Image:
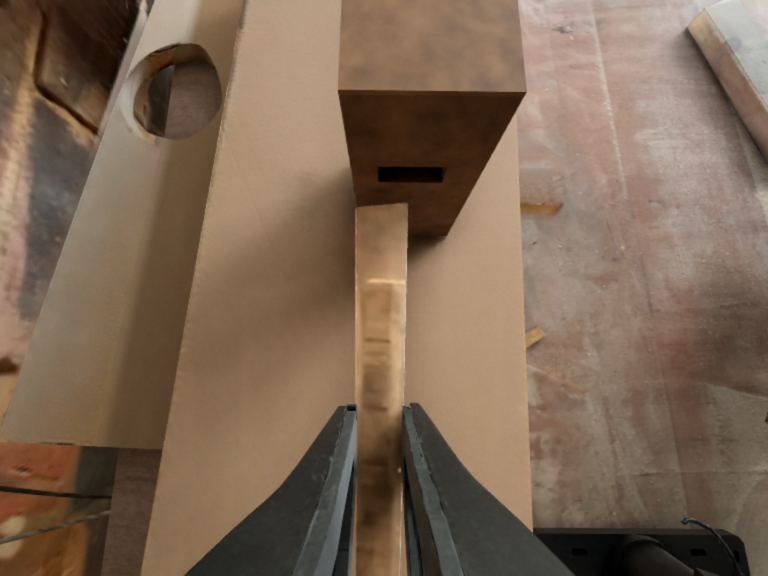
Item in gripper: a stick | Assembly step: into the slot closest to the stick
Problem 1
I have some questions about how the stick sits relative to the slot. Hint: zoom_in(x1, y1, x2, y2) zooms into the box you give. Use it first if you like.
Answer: zoom_in(260, 110, 520, 370)
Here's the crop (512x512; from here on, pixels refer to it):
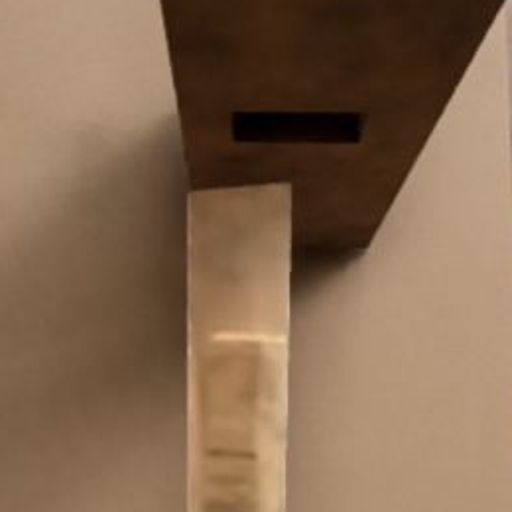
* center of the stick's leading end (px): [241, 186]
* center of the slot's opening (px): [298, 128]
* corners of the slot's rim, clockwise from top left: [231, 111], [370, 112], [359, 143], [231, 142]
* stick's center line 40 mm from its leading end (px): [242, 436]
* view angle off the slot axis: 59°
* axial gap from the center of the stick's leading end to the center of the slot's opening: 0.94 cm
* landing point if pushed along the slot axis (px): [241, 133]
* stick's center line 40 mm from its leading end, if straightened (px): [239, 436]
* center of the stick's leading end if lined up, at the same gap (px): [298, 181]
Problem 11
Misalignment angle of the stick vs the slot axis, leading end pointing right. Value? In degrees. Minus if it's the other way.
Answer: 0
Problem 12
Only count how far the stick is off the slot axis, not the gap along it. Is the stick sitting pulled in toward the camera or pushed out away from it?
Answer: Pushed out away from the camera, 1.2 mm.
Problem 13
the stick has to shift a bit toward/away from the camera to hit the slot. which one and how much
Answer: toward, 1.2 mm
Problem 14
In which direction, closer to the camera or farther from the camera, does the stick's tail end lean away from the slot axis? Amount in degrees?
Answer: farther, 6°
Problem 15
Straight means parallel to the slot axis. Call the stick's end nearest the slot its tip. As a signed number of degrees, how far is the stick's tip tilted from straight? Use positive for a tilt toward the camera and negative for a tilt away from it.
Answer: +6°
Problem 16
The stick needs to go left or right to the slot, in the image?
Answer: Right
